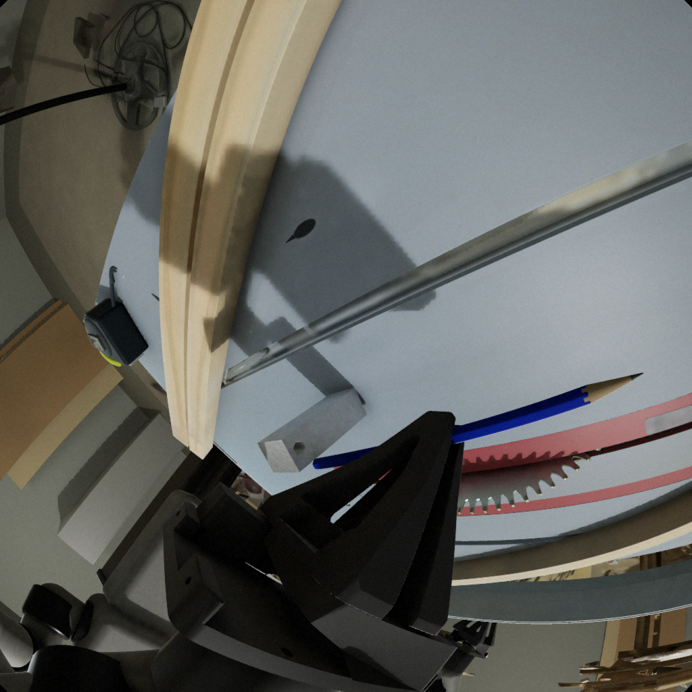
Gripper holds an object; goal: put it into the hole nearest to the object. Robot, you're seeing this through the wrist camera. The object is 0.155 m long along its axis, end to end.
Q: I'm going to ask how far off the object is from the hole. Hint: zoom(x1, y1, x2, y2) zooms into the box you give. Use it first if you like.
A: zoom(270, 410, 370, 510)
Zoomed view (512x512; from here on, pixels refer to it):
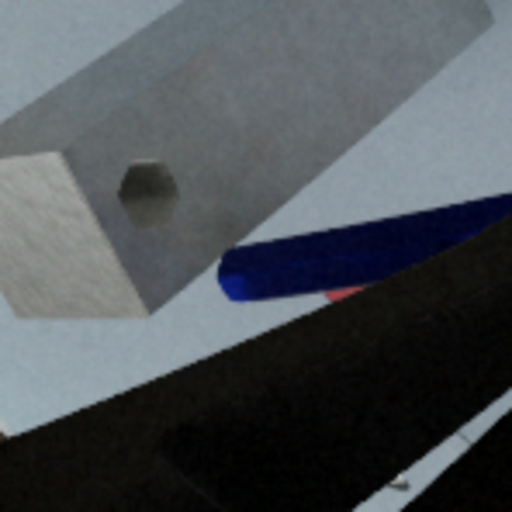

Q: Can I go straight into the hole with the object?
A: Not yet. Tilt the object's rear end 4 degrees down in the image, pivoting on its leading end. Move the object 9.6 mm up in the image and 4.3 mm towards the camera. Then slide it straight in.

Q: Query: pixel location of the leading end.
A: [232, 276]

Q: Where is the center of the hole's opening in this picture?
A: [149, 194]

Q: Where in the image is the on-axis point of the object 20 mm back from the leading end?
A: [360, 255]

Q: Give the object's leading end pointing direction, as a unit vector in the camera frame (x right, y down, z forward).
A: [-0.68, 0.36, 0.64]

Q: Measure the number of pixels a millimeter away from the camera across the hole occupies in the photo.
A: 7.4

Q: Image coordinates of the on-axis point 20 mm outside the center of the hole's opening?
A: [271, 180]

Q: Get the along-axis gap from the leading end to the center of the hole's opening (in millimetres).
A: 7.4

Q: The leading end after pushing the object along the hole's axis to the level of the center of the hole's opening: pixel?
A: [188, 278]

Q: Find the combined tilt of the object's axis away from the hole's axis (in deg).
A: 4
